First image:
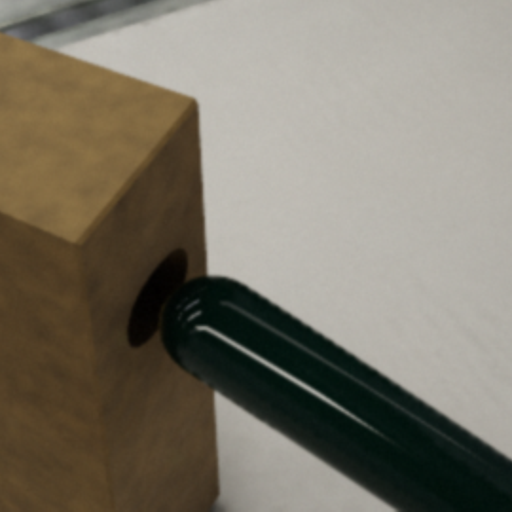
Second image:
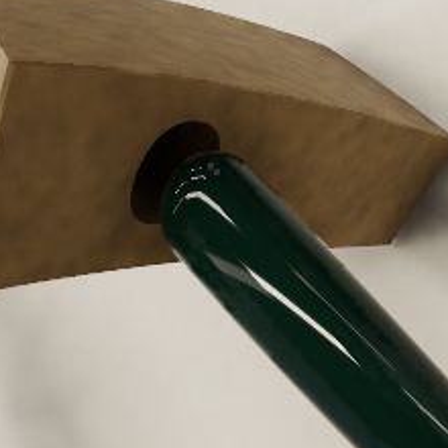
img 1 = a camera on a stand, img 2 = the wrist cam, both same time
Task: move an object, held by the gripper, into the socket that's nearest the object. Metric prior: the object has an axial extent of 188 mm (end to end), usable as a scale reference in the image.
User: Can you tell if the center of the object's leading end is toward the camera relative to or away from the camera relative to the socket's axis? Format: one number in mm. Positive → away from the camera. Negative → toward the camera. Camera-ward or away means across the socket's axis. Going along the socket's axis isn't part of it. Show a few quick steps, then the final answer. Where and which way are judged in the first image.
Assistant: The first image: leading end at [172, 298], socket at [158, 297]
The second image: leading end at [181, 176], socket at [175, 174]
Let g be the gap along the axis, d the offset away from the first image's camera, and s the offset downward in the first image
s ≈ -0.7 mm
In the first image it looks 1.6 mm out along the axis: 0.93 g + 0.36 d = 1.6
In the second image it looks 0.4 mm across the axis (right is positive): 0.95 d - 0.31 s = 0.4
Solving: g = 1.6 mm, d = 0.2 mm
Answer: 0.2
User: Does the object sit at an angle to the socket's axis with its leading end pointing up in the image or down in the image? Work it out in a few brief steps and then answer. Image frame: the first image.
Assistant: Leading end at [172, 298]
30 mm back along its center line: [378, 435]
If it were straight, that would be at [395, 395]
The difference has a component of 44.1 px down in the image
At about 8.28 px/mm, that's 44.1 / 8.28 = 5.3 mm
Its rear end leans asin(5.3 / 30) = 10° that way, so its leading end points up in the image
Answer: up
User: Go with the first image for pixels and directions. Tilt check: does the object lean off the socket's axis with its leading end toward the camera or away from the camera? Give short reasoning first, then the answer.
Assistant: If it were straight, the object would be seen about 69° from end-on
It's seen about 74° from end-on
Its rear end leans 74 - 69 = 5° away from the camera, so its leading end points toward the camera
Answer: toward
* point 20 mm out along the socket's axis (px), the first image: [300, 359]
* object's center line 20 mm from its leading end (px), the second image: [280, 284]
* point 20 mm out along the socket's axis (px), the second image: [259, 269]
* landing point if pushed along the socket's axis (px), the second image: [175, 170]
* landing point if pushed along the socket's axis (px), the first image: [160, 293]
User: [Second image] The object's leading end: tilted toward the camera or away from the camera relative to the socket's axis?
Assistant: toward
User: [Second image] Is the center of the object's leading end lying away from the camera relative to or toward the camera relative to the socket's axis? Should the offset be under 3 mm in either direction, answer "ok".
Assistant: ok
